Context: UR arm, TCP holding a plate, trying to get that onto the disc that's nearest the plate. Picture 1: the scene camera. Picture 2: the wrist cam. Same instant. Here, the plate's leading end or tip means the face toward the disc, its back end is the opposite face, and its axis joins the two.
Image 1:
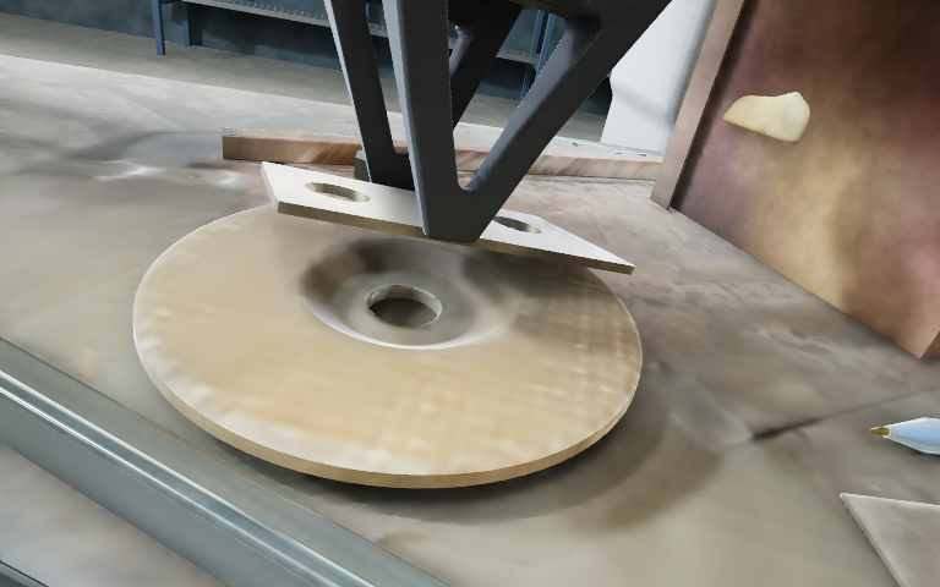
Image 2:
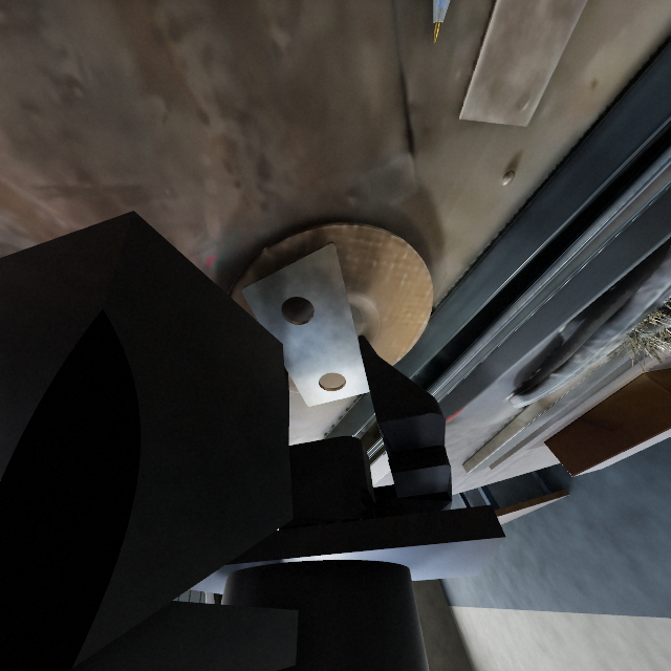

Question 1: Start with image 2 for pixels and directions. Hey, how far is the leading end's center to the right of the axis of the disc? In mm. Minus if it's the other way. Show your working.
Leading end at (318, 341), disc at (335, 332)
Gap along the axis ≈ 15.6 mm
Pushed straight on, it lands at (313, 325)
Its miss has a component of 18.6 px to the left
Scale that way ≈ 1.48 px/mm
Offset = 18.6 / 1.48 = 12.6 mm
So: -12.6
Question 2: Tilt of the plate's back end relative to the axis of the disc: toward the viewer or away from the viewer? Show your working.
Leading end at (318, 341)
10 mm back along its center line: (317, 352)
If it were straight, that would be at (320, 353)
The difference has a component of 1.6 px toward the viewer
At about 1.16 px/mm, that's 1.6 / 1.16 = 1.4 mm
Its back end leans asin(1.4 / 10) = 8° that way, so its leading end points away from the viewer
So: Toward
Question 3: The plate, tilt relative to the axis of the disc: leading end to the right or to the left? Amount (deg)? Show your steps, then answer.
Leading end at (318, 341)
10 mm back along its center line: (317, 352)
If it were straight, that would be at (320, 353)
The difference has a component of 2.7 px to the left
At about 1.72 px/mm, that's 2.7 / 1.72 = 1.6 mm
Its back end leans asin(1.6 / 10) = 9° that way, so its leading end points to the right
So: 9 degrees right
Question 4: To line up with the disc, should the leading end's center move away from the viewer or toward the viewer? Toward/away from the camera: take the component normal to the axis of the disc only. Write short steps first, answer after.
Image 2: leading end at (318, 341), disc at (335, 332)
Image 1: leading end at (447, 223), disc at (408, 284)
Let g be the gap along the axis, d the offset away from image 2's camera, and s the offset to the right in image 2
s ≈ -12.6 mm
In image 2 it looks 1.6 mm out along the axis: 0.7 g + 0.72 d + 0.04 s = 1.6
In image 1 it looks 20.9 mm out along the axis: 0.87 g - 0.1 d - 0.48 s = 20.9
Solving: g = 15.7 mm, d = -12.3 mm
So: Away
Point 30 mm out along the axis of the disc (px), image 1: (421, 191)
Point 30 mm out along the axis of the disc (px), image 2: (346, 365)
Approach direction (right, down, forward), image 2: [-0.22, -0.67, 0.71]
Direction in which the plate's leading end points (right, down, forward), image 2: [-0.04, -0.61, 0.80]
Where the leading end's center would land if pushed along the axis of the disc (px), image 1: (440, 266)
